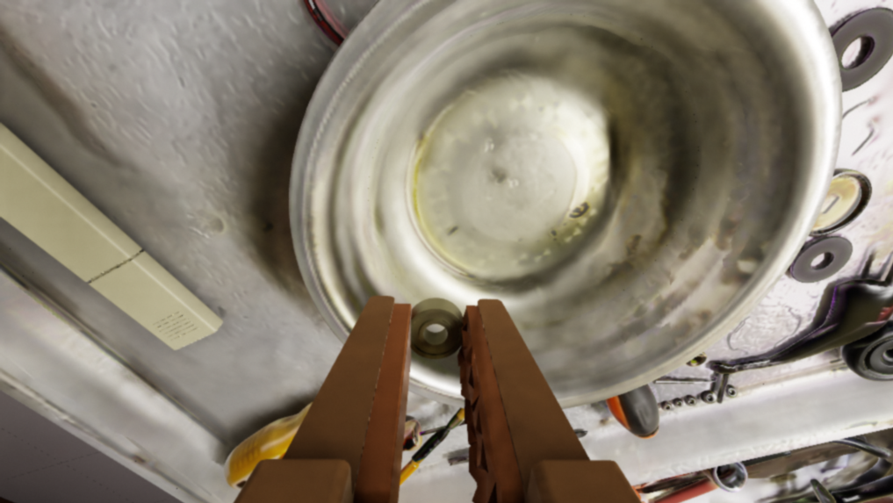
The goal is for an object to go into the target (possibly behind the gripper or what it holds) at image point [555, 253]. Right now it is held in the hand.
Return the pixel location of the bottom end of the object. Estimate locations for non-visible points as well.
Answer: (435, 322)
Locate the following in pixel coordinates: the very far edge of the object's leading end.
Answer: (444, 344)
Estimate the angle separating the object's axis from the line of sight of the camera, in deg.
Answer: 31
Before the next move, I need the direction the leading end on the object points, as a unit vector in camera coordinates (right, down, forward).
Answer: [-0.04, -0.35, 0.94]
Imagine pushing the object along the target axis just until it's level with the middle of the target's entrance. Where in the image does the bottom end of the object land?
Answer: (434, 232)
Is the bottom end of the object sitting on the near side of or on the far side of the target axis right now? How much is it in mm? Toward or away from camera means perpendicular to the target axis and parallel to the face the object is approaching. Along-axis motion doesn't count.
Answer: 17.2 mm to the near side
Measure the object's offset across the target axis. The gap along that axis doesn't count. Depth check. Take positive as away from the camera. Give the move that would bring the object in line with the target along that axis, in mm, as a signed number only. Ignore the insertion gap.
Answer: +17.2
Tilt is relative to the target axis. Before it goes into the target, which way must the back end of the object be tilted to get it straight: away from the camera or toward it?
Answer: The back end must be tilted 10° away from the camera.
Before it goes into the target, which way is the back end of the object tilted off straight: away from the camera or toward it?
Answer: The back end is tilted 10° toward the camera.
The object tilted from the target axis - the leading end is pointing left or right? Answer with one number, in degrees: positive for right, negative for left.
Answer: -4
